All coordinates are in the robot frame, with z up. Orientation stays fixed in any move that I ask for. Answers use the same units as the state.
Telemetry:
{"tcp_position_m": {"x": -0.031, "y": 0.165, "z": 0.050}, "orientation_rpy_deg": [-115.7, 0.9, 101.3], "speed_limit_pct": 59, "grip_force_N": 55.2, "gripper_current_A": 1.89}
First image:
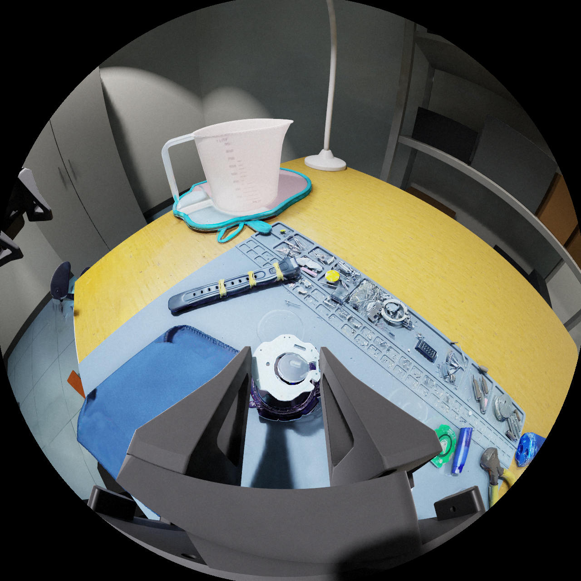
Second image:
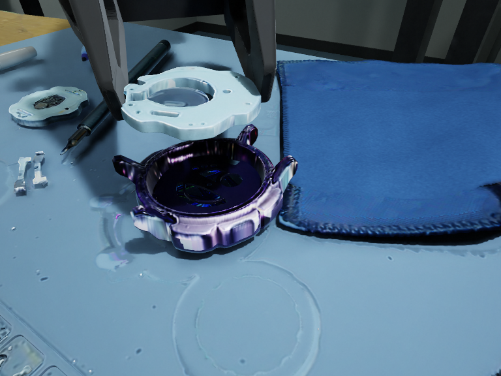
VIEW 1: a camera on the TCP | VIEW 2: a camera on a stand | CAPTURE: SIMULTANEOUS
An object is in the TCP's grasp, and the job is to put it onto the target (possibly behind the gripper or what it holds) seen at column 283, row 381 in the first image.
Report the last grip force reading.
55.2 N
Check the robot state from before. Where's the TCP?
{"x": -0.031, "y": 0.165, "z": 0.050}
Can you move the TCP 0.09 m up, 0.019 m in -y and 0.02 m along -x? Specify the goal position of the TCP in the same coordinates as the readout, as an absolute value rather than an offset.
{"x": -0.051, "y": 0.146, "z": 0.140}
